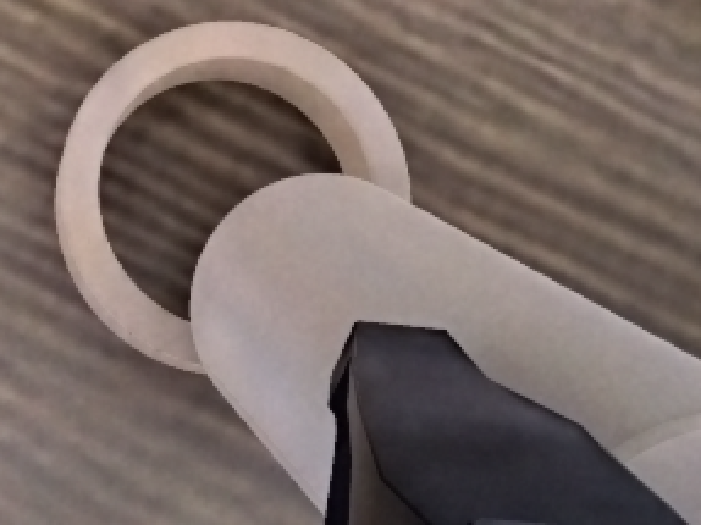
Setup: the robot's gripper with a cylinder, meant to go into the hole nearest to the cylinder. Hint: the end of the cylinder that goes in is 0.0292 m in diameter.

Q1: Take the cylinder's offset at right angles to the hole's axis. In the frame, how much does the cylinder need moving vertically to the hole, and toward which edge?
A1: 13.1 mm, toward the top edge
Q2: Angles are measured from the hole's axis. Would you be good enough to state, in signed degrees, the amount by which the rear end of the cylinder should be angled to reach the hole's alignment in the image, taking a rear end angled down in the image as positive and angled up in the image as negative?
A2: -17°
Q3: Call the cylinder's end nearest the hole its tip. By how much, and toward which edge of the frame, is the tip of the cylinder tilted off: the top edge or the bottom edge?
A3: 17° toward the top edge
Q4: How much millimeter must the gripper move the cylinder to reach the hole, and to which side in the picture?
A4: 7.9 mm to the left
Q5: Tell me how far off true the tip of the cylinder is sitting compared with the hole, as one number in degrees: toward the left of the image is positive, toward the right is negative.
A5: 7°
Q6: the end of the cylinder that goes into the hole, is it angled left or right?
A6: left
